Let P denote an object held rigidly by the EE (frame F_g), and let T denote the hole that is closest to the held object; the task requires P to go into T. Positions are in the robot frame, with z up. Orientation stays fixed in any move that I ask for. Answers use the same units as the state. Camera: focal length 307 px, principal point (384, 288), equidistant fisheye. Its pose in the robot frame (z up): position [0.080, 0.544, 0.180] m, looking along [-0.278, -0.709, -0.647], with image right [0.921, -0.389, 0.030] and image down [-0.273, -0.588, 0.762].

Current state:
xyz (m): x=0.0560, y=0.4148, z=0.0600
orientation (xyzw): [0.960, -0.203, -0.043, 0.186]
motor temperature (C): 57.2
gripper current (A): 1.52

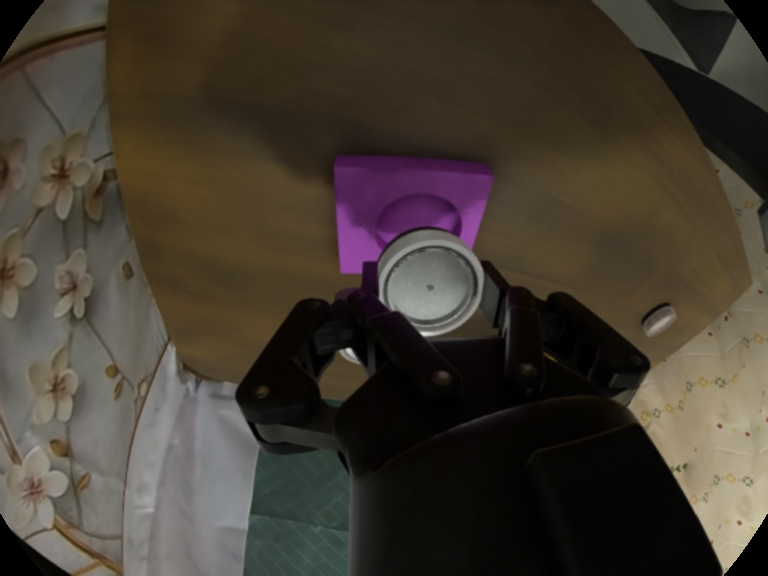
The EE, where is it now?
x=0.0560, y=0.4148, z=0.0600
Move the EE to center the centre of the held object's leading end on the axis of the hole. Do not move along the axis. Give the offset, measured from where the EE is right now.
x=0.0003, y=-0.0011, z=0.0000
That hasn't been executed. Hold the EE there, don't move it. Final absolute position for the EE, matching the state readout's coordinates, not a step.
x=0.0560, y=0.4148, z=0.0600
